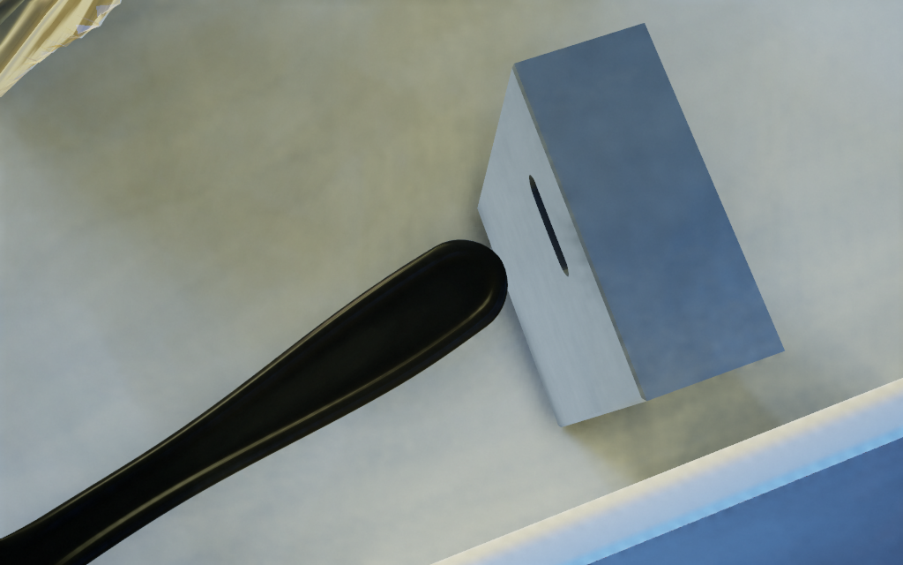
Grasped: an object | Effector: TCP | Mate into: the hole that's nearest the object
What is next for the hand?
Tilt the object's tail end 15 degrees up in the image and 2 degrees towards the camera, pivoting on its leading end. Shift the object 3.2 mm up in the image and 3.4 mm towards the camera. Then slide it straight in.
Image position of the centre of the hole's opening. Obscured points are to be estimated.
(548, 225)
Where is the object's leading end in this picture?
(499, 259)
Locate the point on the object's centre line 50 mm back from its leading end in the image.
(290, 398)
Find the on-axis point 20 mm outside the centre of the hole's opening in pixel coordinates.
(453, 257)
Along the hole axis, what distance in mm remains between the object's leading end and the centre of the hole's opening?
10.8 mm
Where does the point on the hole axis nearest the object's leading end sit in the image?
(497, 242)
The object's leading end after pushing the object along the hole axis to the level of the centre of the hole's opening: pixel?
(549, 242)
